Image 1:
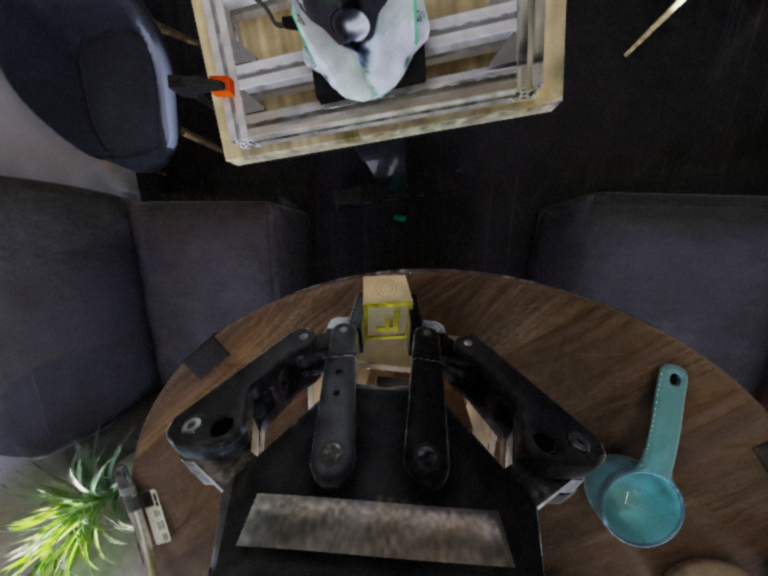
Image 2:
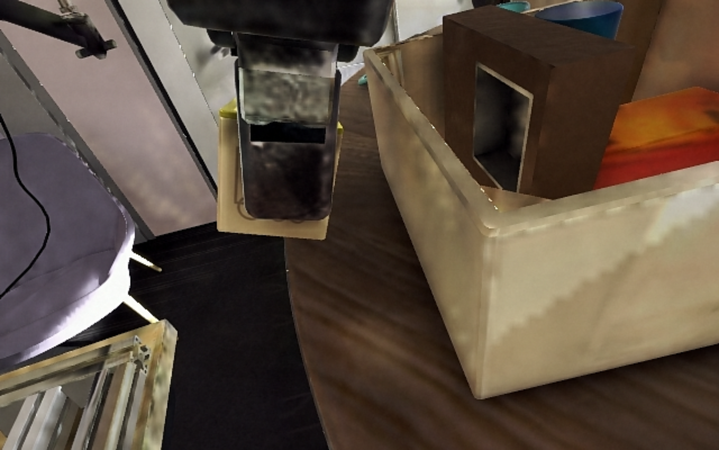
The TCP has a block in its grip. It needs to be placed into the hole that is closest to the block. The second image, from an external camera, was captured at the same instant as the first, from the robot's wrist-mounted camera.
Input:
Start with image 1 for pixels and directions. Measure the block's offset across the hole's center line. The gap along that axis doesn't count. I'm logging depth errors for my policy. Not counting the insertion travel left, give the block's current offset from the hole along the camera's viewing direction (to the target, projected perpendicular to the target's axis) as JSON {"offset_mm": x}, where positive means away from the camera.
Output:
{"offset_mm": -5}
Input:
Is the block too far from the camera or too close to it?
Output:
Too close to the camera, by 5 mm.
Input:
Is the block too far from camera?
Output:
No
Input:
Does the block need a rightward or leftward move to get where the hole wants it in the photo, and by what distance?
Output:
Rightward, 9 mm
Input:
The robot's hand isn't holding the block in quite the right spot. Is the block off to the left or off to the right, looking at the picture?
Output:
It's off to the left.
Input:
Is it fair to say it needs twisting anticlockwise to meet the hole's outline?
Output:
No
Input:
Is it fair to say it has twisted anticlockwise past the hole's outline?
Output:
Yes
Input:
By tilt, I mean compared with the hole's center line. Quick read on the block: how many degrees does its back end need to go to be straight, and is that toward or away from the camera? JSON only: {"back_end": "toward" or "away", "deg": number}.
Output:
{"back_end": "away", "deg": 23}
